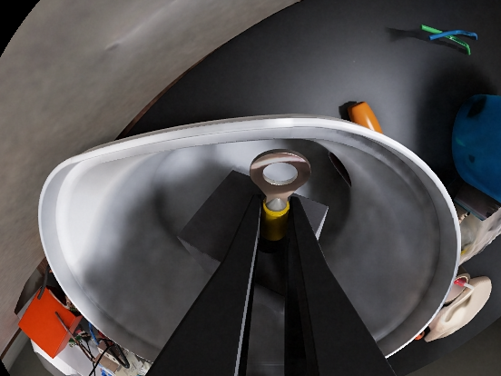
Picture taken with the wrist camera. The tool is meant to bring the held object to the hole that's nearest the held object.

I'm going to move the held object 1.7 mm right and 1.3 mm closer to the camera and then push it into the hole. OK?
Not yet. That move goes the wrong way. Swing the held object's back end 4 degrees left and 6 degrees farther from the camera, pivoting on its leading end. Shift the held object 1.7 mm left and 1.3 mm closer to the camera. Then slide it straight in.
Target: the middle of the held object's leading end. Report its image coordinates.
(273, 227)
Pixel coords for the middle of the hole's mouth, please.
(269, 237)
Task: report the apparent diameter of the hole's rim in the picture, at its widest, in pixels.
34 px
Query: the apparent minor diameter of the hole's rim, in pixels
30 px
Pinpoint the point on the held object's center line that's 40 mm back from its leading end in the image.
(281, 163)
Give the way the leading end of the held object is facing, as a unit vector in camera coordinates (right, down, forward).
[-0.08, 0.50, 0.86]
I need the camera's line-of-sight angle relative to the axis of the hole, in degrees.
28 degrees
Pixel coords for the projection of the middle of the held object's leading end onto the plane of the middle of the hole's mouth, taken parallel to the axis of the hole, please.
(273, 234)
